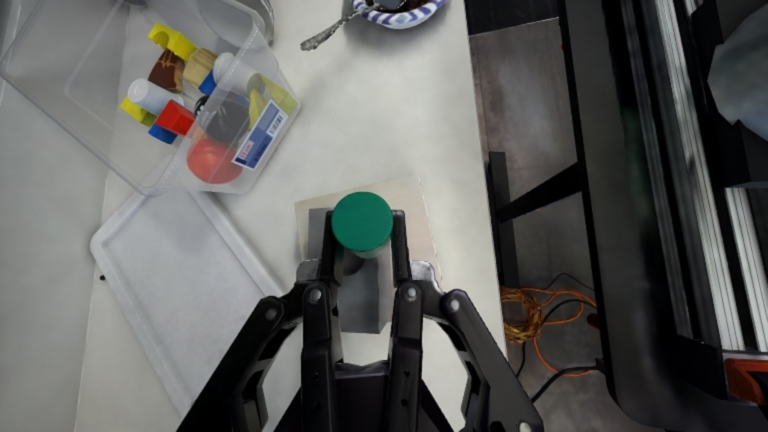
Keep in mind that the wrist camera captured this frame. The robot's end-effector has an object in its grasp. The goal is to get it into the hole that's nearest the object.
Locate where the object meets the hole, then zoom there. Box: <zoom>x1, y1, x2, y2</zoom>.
<zoom>240, 120, 440, 320</zoom>
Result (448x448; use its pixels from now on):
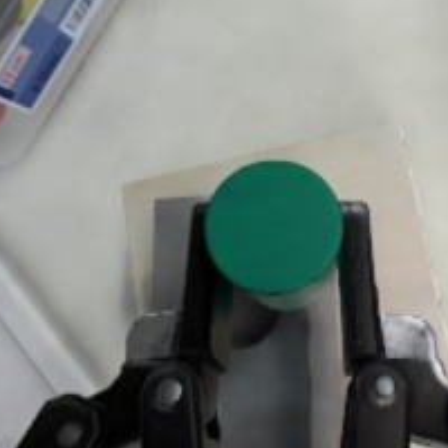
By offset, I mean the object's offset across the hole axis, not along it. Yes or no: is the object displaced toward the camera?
Yes
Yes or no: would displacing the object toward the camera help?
No
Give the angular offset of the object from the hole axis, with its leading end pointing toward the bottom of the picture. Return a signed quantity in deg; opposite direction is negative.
6
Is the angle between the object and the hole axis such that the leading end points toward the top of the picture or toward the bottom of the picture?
Down
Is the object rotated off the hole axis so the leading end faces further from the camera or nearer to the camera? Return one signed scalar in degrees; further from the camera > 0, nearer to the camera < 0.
13
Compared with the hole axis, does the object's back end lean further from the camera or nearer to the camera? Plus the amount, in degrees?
Nearer, 13°
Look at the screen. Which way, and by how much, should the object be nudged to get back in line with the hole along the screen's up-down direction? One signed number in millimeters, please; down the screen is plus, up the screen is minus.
+12 mm
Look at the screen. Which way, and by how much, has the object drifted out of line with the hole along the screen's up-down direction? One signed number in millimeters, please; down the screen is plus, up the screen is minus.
-12 mm
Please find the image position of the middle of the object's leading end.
(286, 264)
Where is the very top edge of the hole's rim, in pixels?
(237, 248)
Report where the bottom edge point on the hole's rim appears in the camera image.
(230, 349)
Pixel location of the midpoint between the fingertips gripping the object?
(279, 220)
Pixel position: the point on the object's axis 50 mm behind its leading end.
(276, 234)
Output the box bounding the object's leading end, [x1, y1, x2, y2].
[240, 220, 332, 310]
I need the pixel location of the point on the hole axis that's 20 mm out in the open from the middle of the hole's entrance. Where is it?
(209, 299)
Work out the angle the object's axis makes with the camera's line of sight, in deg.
8°
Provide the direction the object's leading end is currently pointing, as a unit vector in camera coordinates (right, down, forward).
[-0.02, 0.23, 0.97]
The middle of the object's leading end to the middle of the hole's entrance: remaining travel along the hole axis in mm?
5 mm
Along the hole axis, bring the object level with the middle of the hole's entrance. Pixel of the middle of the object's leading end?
(290, 265)
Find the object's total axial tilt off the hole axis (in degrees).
14°
